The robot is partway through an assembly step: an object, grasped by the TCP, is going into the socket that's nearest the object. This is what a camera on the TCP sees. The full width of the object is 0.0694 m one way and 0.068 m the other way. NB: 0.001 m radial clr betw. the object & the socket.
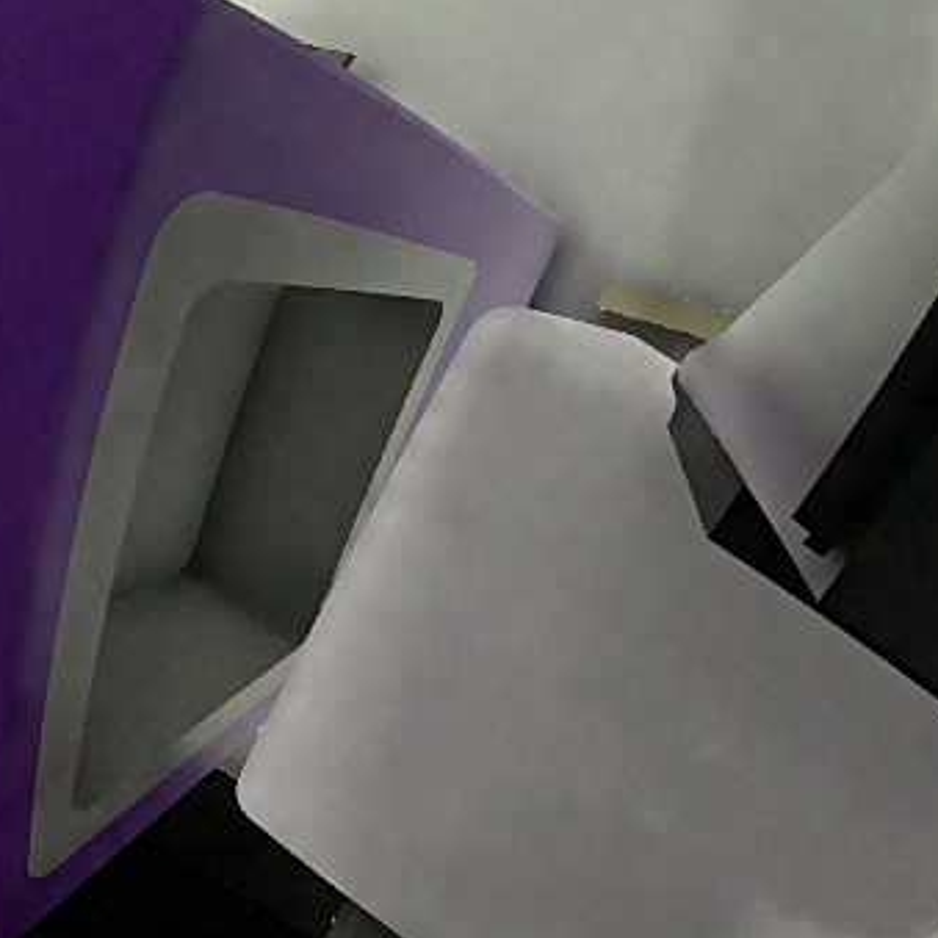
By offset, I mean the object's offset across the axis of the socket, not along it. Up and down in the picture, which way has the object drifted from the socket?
Up

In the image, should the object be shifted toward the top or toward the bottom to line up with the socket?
Toward the bottom

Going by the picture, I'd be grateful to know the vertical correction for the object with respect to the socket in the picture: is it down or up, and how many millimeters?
Down, 11.8 mm

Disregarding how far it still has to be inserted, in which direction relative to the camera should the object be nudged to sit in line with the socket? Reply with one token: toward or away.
toward

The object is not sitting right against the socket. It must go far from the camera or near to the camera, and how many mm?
Near to the camera, by 2.8 mm.

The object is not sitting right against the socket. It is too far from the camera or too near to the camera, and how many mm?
Too far from the camera, by 2.8 mm.

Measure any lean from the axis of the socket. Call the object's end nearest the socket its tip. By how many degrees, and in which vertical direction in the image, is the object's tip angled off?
6° up

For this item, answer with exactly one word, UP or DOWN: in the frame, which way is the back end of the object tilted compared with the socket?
DOWN

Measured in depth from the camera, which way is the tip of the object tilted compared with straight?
Away from the camera
